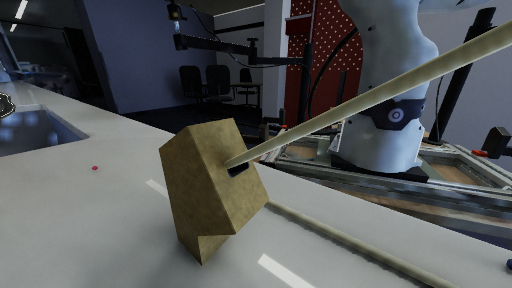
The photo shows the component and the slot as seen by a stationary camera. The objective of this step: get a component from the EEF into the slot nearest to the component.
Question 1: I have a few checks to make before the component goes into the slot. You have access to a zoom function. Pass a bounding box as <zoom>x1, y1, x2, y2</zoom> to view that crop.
<zoom>190, 80, 340, 230</zoom>
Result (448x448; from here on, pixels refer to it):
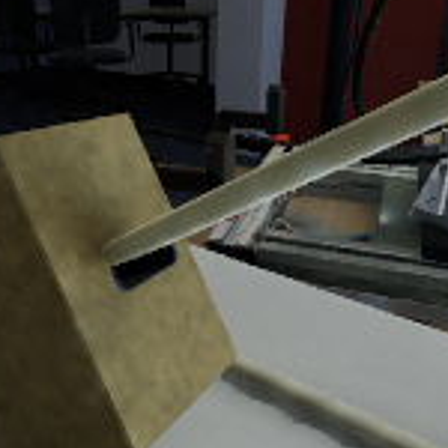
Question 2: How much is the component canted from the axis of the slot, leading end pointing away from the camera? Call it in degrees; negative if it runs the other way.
7
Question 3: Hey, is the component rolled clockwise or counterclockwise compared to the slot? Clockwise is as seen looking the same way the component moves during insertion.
clockwise
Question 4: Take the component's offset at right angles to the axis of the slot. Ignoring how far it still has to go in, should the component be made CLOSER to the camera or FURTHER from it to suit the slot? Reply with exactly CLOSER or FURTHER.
FURTHER
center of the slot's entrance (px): (146,261)
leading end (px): (126,249)
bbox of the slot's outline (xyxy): [114, 237, 174, 287]
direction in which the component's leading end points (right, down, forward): [-0.65, 0.34, 0.68]
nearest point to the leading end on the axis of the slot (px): (155,257)
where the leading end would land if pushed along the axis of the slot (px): (117,253)
